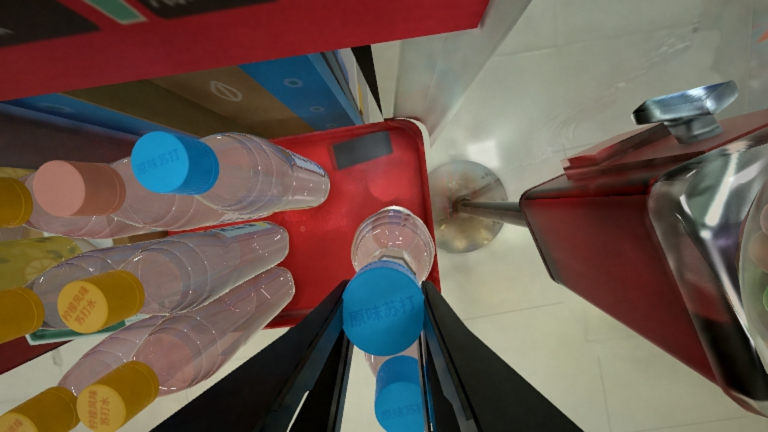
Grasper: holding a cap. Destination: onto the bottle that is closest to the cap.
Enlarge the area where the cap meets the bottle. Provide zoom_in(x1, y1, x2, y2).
zoom_in(330, 210, 460, 340)
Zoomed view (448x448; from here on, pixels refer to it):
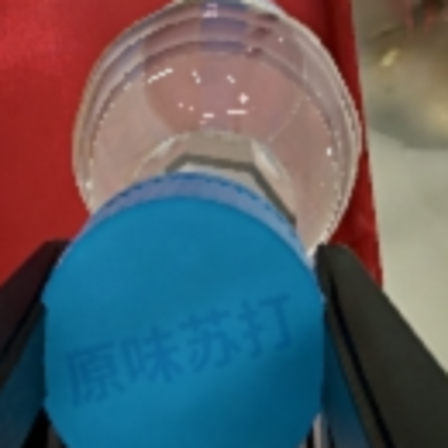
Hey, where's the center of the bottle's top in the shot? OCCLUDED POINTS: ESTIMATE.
(206, 240)
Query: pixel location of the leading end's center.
(187, 302)
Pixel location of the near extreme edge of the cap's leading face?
(201, 172)
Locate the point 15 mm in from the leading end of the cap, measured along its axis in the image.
(183, 337)
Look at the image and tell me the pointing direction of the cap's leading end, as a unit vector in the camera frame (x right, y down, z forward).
[0.03, 0.10, 0.99]
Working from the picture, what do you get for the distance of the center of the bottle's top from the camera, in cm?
12.0 cm
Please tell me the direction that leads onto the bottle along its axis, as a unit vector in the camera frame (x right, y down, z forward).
[0.05, -0.07, 1.00]
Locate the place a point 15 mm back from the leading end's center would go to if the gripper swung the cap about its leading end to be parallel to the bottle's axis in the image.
(180, 361)
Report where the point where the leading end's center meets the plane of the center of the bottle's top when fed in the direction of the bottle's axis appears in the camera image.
(193, 256)
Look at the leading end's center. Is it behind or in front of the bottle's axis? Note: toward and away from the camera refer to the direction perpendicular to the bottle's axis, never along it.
behind
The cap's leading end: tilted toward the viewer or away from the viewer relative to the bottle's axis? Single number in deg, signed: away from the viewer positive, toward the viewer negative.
10
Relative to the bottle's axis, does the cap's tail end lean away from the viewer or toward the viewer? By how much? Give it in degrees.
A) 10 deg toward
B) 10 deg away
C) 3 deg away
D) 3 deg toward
A
